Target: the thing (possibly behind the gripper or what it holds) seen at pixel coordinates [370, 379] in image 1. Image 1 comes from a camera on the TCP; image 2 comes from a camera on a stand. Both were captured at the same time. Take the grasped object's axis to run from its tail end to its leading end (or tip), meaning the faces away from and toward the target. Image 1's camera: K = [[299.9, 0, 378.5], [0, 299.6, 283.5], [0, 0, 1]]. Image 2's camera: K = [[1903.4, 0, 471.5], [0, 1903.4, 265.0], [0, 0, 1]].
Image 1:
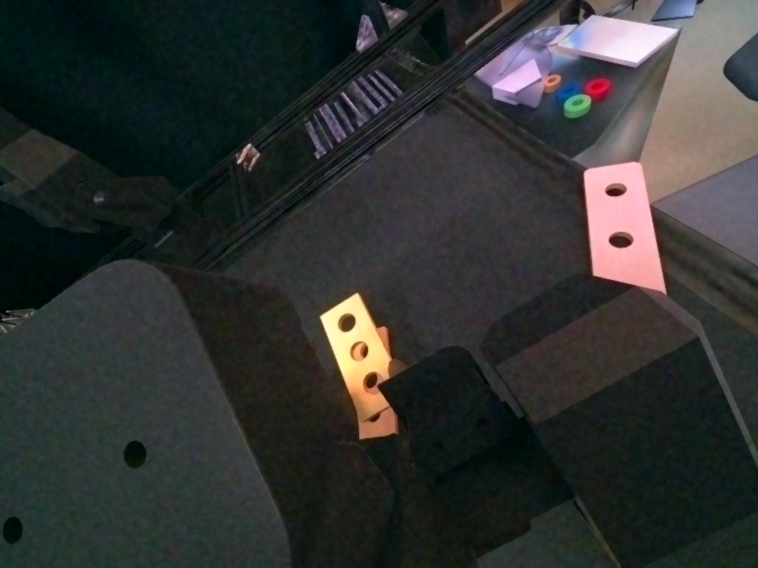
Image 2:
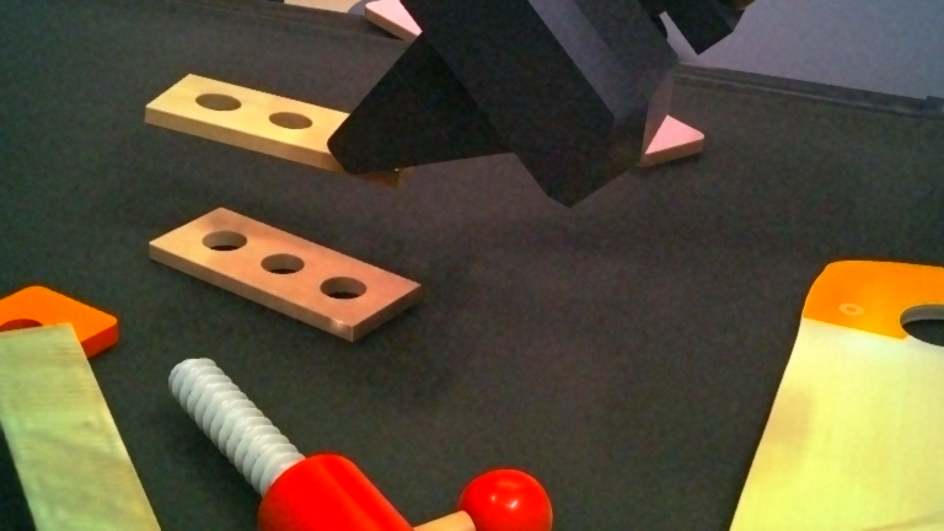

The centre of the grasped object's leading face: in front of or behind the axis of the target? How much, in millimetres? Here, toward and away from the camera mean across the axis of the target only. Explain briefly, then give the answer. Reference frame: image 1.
Image 1: leading end at (362, 352), target at (370, 379)
Image 2: leading end at (288, 137), target at (283, 263)
Let g be the gap along the axis, d the offset away from image 1's camera, and s the offset downward in image 1
s ≈ -12.7 mm
In image 1 it looks 10.0 mm out along the axis: 0.49 g + 0.87 d + 0.05 s = 10.0
In image 2 it looks 33.3 mm out along the axis: 0.88 g - 0.14 d - 0.45 s = 33.3
Solving: g = 30.6 mm, d = -5.0 mm
So: 5.0 mm in front

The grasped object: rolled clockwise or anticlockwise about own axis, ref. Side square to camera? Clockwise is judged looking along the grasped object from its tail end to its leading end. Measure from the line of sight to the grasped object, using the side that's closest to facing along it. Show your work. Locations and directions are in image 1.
Across its leading end, its midline runs from (341, 365) to (382, 340)
Square to the camera, that would run from (350, 375) to (373, 331)
So it's rolled about 34° clockwise
So: Clockwise

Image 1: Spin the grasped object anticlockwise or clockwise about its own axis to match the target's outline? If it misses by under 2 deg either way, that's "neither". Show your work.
Across its leading end, its midline runs from (341, 365) to (382, 340)
Matched to the target, that would run from (340, 357) to (385, 347)
So it's rolled about 19° anticlockwise
So: Clockwise

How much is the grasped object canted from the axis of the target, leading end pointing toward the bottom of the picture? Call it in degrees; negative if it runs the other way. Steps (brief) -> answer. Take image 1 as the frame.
Leading end at (362, 352)
10 mm back along its center line: (355, 349)
If it were straight, that would be at (353, 348)
The difference has a component of 0.1 px toward the bottom of the picture
At about 1.8 px/mm, that's 0.1 / 1.8 = 0.1 mm
Its tail end leans asin(0.1 / 10) = 1° that way, so its leading end points toward the top of the picture
So: -1

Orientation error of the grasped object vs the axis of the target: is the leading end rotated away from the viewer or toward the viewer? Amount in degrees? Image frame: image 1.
6 deg away

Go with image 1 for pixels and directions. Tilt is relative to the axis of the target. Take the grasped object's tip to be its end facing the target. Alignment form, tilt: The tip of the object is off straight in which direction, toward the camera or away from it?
The tip is off straight by 6° away from the camera.
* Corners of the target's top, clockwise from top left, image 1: (348, 335), (384, 325), (396, 434), (352, 440)
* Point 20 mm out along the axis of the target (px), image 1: (355, 373)
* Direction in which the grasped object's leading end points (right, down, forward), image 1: [0.35, 0.41, 0.84]
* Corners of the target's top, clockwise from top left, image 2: (145, 242), (220, 205), (424, 284), (353, 327)
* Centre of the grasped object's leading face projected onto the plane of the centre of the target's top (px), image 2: (287, 239)
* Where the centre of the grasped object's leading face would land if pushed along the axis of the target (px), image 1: (383, 364)

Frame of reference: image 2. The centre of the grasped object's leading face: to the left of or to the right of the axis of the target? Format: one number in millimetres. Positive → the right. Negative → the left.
1.0

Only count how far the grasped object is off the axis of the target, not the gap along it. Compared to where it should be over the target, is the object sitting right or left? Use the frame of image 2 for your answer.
right
